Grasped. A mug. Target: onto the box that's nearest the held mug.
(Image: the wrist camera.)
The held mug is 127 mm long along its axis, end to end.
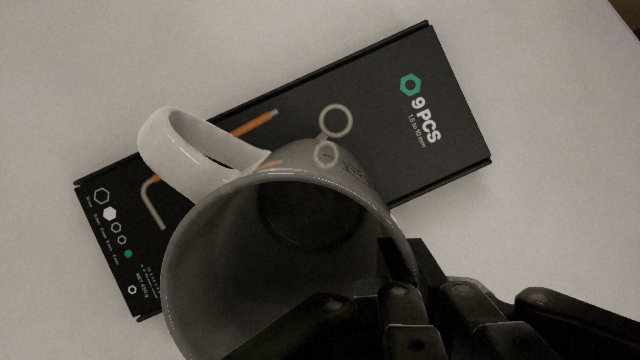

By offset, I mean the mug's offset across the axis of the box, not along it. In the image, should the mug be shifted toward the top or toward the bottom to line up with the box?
Toward the top
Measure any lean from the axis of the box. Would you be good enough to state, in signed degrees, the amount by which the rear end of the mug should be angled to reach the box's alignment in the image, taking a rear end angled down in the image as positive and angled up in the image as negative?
-12°
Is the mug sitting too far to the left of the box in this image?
No
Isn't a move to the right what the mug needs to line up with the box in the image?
No
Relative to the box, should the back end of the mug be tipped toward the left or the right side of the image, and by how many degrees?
Toward the right side, 2 degrees
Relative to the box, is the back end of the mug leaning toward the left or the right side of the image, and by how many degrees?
Toward the left side, 2 degrees
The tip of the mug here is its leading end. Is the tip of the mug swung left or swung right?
It's swung right.
